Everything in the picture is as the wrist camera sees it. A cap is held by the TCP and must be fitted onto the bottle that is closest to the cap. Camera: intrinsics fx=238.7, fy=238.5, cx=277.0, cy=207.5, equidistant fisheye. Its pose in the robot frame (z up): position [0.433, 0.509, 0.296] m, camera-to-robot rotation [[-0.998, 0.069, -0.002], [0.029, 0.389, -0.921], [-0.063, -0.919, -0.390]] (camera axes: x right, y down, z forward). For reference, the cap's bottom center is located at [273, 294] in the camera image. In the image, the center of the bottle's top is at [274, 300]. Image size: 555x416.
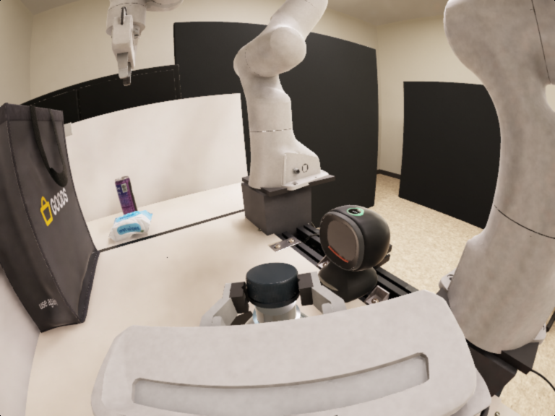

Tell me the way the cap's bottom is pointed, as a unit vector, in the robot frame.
[-0.02, 0.24, -0.97]

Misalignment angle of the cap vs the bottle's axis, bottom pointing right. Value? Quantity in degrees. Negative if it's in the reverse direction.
+1

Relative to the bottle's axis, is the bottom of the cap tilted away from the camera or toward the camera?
Toward

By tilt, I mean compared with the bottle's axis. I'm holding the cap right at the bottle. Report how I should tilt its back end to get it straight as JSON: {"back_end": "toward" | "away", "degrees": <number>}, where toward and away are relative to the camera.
{"back_end": "toward", "degrees": 14}

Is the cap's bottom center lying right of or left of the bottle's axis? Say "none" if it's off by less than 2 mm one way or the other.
none

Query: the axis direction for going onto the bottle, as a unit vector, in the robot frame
[0.00, 0.00, -1.00]

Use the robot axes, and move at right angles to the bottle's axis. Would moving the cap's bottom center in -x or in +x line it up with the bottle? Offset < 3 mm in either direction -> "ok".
ok

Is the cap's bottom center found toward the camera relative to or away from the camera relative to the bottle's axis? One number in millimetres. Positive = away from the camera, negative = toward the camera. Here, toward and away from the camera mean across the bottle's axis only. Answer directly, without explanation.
0

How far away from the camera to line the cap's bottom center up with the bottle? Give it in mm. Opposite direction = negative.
0
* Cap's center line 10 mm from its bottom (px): [272, 282]
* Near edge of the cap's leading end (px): [275, 308]
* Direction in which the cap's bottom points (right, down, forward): [0.09, 0.98, 0.16]
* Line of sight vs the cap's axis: 60°
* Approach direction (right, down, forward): [0.06, 0.92, 0.39]
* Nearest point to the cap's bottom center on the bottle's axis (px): [274, 294]
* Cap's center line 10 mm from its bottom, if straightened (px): [272, 284]
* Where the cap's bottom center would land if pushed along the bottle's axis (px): [274, 300]
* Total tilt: 14°
